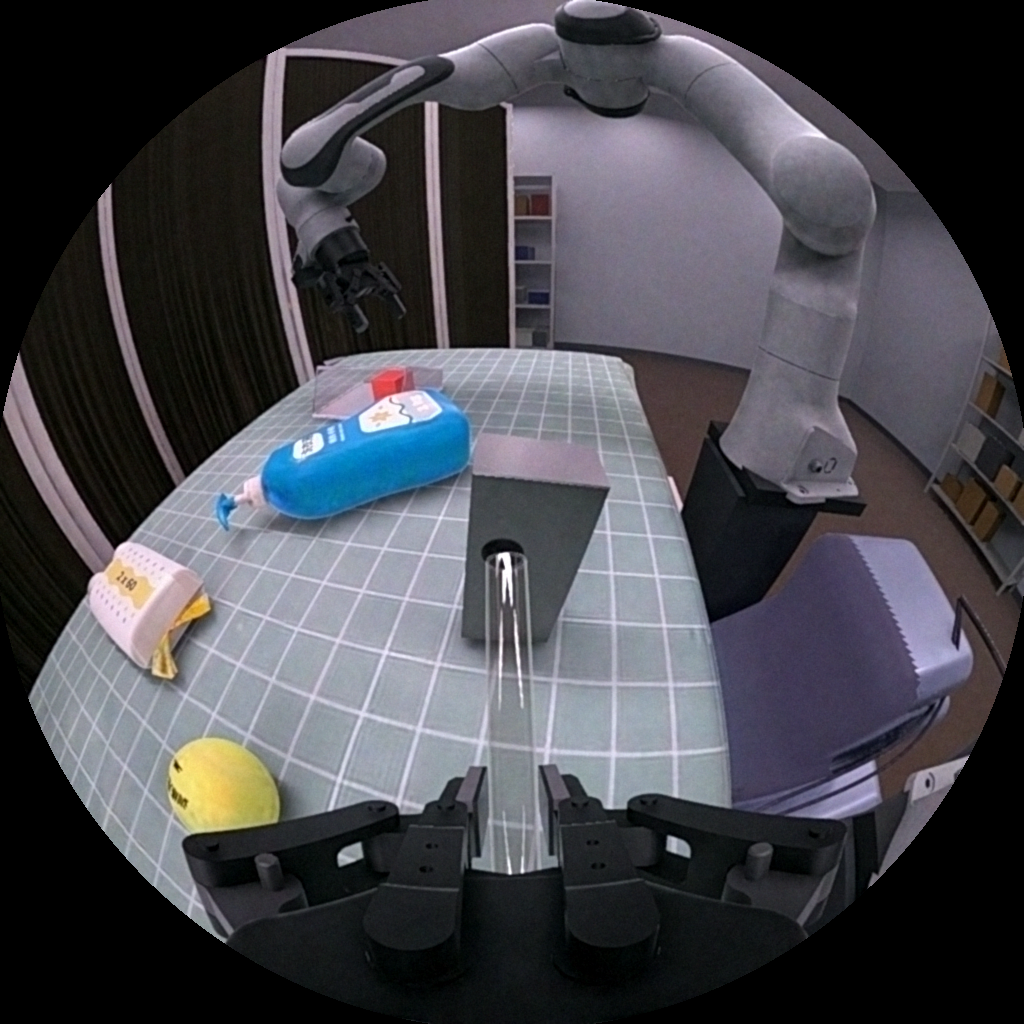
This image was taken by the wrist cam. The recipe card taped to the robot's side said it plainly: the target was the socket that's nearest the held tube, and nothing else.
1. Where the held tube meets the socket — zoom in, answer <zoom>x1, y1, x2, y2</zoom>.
<zoom>320, 470, 580, 730</zoom>
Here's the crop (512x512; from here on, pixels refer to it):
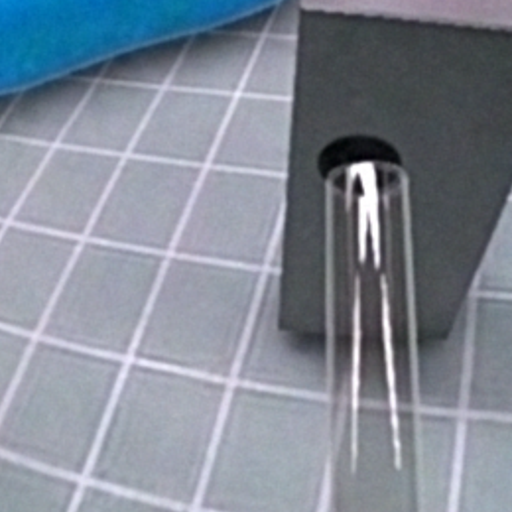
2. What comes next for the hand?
Swing the held tube's tail end 16° toward the viewer, pivoting on its leading end. Shift the held tube 0.2 cm to the left. Then push it straight in.
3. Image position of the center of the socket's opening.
(359,164)
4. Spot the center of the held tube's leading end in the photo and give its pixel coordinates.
(367,179)
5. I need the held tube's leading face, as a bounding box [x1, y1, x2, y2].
[326, 160, 408, 196]
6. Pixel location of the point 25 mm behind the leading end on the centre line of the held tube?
(369,279)
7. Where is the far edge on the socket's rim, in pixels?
(359,192)
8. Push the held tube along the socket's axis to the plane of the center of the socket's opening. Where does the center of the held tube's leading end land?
(367,165)
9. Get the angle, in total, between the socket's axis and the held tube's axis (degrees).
16°
